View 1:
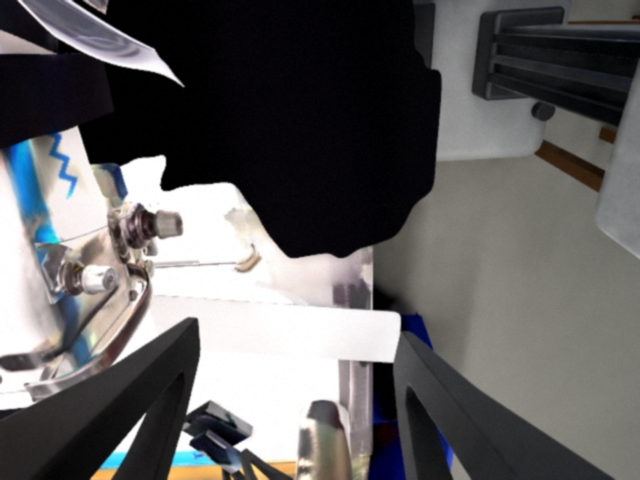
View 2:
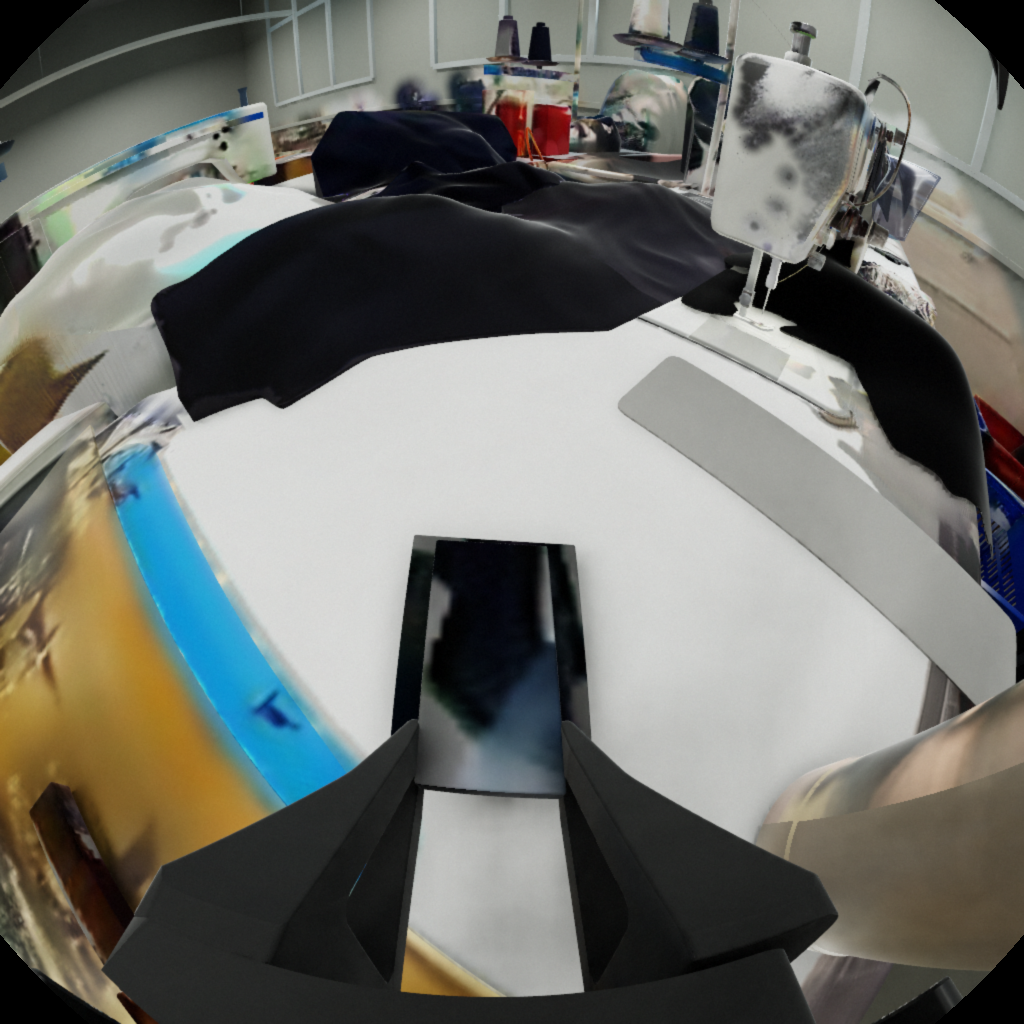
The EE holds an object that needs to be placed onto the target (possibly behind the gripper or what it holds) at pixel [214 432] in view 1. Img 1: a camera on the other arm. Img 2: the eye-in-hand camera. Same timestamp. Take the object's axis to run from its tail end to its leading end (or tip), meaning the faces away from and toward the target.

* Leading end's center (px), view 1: (220, 449)
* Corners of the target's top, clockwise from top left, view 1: (177, 428), (205, 407), (251, 436), (222, 454)
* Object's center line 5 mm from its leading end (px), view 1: (219, 452)
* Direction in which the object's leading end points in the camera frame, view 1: [0.06, -0.41, 0.91]
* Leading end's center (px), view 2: (490, 663)
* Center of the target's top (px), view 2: (490, 636)
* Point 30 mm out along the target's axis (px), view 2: (488, 590)
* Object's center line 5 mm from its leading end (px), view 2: (490, 655)
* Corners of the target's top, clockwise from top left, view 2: (413, 534), (575, 537), (591, 756), (385, 750)
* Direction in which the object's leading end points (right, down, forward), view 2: [-0.03, 0.70, 0.72]
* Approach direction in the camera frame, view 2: [-0.02, 0.62, 0.78]
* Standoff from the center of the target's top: 17 mm
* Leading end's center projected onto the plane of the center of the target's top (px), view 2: (492, 681)
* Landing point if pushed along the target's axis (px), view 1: (223, 437)
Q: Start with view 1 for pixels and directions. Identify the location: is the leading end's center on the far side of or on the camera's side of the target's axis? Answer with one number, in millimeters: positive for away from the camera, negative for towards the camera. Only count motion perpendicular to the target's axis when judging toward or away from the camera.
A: +7
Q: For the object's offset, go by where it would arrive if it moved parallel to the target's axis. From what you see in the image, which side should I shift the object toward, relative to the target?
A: The left
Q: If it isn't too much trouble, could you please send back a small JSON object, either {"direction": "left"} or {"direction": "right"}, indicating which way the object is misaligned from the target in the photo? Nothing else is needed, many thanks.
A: {"direction": "right"}
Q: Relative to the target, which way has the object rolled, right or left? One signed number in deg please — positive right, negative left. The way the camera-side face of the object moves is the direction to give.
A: -1
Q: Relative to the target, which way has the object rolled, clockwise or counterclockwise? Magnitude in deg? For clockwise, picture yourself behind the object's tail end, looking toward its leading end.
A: 1 degree counterclockwise
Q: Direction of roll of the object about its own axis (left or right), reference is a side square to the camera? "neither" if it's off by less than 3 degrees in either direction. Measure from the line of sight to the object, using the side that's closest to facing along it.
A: Right
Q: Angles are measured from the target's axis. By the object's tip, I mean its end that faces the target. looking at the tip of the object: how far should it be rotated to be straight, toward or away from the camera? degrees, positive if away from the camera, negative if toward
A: -3°
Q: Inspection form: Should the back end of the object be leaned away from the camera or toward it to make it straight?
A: The back end should be leaned 3° away from the camera.
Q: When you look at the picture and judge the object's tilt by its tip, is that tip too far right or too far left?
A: The tip is too far right.
